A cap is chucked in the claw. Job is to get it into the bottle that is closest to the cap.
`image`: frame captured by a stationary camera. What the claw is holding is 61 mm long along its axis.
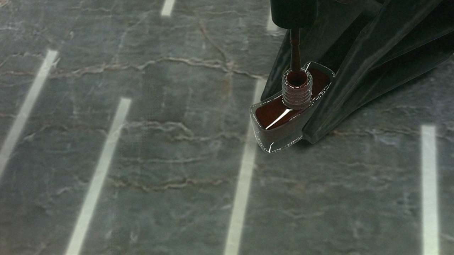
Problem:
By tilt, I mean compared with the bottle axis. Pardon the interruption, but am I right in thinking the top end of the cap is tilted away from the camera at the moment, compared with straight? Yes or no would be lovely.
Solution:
Yes
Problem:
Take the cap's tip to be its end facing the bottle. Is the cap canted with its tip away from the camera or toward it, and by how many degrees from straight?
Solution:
Tip toward the camera, 12.4°
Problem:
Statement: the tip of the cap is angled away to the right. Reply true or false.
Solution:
true
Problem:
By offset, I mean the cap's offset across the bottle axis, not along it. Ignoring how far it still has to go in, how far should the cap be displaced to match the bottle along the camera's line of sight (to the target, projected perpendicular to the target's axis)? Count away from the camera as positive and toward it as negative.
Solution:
-2 mm
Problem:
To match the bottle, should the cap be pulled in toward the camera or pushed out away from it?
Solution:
Pulled in
